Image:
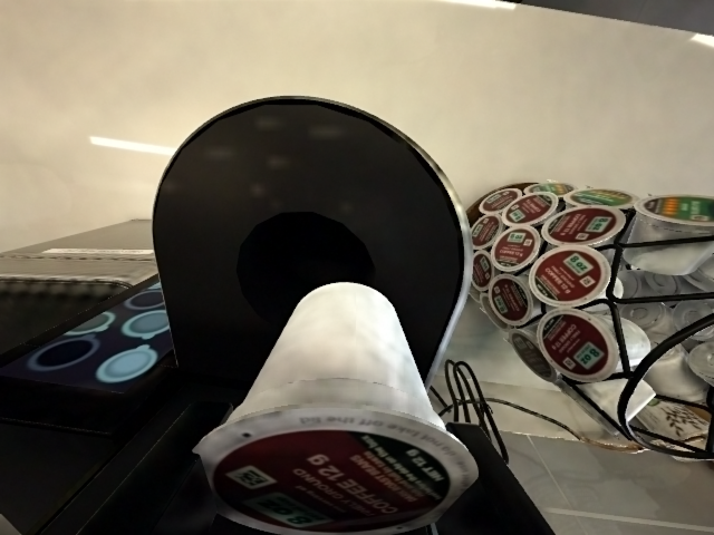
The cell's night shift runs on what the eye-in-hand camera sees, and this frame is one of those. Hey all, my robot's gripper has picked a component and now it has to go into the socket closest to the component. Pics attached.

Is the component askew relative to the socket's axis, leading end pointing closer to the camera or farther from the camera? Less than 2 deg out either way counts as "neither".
Closer

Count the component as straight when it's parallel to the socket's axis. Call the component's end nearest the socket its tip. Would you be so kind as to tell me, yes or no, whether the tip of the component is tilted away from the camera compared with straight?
No

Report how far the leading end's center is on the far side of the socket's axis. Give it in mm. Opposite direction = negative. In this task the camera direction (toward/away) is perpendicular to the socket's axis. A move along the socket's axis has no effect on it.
3

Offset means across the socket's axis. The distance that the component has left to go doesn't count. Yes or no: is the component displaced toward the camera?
No

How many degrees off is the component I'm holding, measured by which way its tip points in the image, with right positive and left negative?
-3.1°

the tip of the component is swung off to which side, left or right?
left

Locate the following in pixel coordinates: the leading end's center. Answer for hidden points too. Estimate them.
[345, 322]

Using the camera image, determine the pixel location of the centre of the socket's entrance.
[306, 281]

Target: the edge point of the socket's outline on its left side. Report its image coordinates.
[236, 260]

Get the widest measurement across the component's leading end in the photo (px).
100

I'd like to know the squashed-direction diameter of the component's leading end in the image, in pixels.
77

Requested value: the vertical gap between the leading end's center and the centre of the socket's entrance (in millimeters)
14

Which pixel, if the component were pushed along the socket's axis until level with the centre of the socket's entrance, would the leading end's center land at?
[348, 300]
